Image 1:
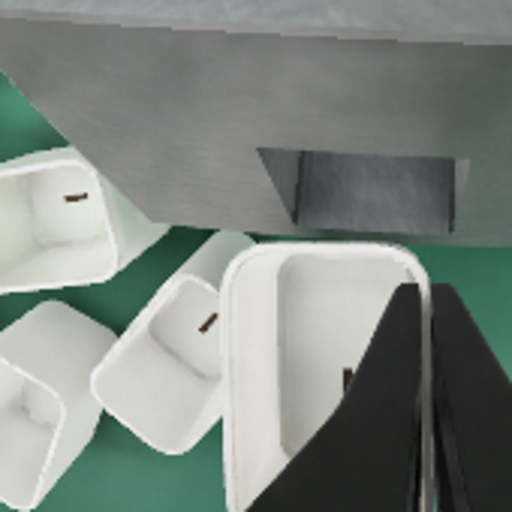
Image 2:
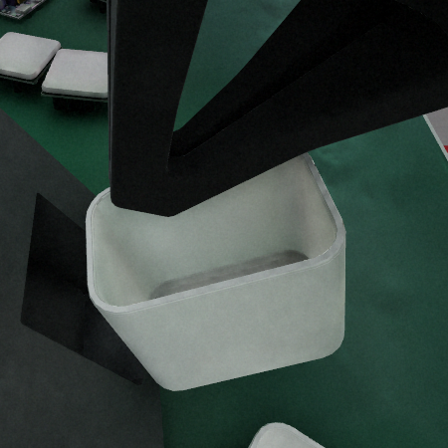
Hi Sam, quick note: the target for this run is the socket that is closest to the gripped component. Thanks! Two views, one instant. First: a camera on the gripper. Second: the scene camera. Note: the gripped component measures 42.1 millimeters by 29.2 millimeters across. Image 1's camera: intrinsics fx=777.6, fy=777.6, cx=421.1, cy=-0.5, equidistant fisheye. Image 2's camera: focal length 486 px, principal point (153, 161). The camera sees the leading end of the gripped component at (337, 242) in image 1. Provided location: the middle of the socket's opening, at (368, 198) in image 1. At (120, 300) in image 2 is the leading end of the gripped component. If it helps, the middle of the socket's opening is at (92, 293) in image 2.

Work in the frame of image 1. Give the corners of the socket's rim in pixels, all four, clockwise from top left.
(255, 146), (471, 158), (452, 235), (294, 226)
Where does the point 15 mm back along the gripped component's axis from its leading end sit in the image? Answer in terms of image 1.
(338, 332)
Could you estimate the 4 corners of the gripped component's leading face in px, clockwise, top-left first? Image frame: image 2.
(83, 203), (142, 296), (153, 387), (86, 308)
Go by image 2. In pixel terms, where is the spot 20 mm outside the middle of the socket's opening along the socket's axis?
(168, 266)
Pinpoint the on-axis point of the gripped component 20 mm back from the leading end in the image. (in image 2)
(209, 278)
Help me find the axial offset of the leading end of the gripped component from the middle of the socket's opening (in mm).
7.9
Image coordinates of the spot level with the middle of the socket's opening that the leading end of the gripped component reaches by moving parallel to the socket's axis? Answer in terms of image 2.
(90, 311)
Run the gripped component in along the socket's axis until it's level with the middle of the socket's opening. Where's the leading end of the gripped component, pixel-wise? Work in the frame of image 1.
(341, 196)
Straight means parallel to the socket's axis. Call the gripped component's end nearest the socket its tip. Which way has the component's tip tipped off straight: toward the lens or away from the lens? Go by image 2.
Toward the lens, by 14°.
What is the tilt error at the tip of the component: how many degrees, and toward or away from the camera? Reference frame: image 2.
14° toward the camera
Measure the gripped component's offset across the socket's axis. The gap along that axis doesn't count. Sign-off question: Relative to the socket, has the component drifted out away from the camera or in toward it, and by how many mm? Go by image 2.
In toward the camera, 2.8 mm
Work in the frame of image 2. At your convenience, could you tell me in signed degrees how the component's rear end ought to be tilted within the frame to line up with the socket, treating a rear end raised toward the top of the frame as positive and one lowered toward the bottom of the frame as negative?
+4°
